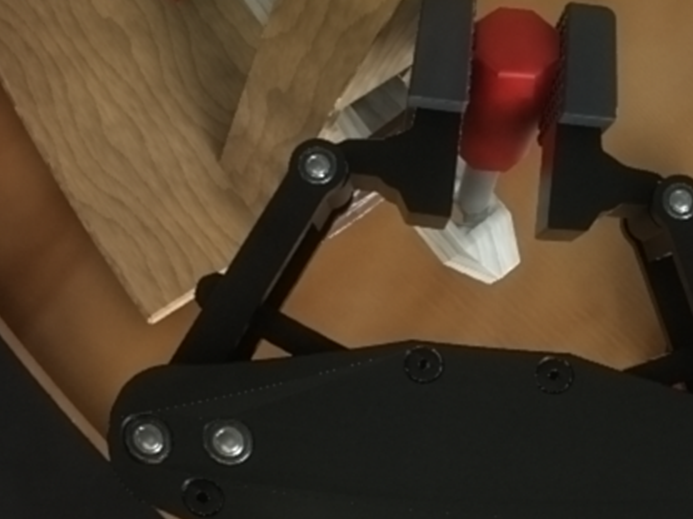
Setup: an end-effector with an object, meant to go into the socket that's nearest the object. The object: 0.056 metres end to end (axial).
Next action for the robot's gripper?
Tilt the object's rear end 13.5 deg to the right and 8.8 deg toward the bottom of the picture, pivoting on its leading end. Shift the object 1 mm toward the top of the picture. Then push it straight in.
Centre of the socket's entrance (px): [466, 204]
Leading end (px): [470, 207]
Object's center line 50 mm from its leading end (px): [510, 62]
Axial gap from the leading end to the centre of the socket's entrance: 1 mm
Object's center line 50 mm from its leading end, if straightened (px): [589, 114]
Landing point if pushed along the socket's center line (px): [468, 209]
